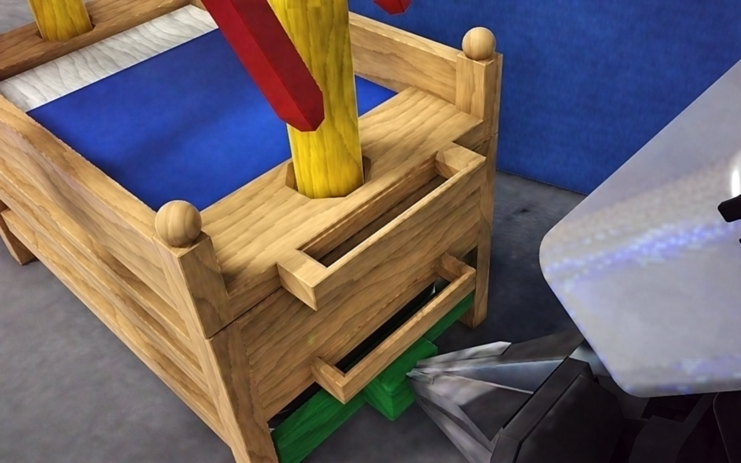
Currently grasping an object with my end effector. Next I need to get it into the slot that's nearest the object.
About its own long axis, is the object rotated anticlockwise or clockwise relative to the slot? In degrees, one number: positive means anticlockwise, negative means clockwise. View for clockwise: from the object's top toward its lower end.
14

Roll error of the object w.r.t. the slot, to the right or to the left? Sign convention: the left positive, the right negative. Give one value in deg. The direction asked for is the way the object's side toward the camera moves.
-14

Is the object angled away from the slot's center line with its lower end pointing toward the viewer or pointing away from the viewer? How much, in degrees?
toward, 1°

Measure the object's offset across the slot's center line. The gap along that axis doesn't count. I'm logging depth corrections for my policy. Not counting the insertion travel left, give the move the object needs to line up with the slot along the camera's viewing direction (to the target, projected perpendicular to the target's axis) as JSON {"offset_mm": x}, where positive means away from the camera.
{"offset_mm": 1}

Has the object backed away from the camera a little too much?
No

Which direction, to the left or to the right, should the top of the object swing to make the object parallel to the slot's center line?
right

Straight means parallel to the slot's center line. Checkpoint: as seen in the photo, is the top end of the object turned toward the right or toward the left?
left
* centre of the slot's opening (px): (386, 204)
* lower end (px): (360, 63)
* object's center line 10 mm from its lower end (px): (337, 22)
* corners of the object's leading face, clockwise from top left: (397, 5), (414, 2), (316, 133), (298, 134)
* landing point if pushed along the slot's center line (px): (372, 208)
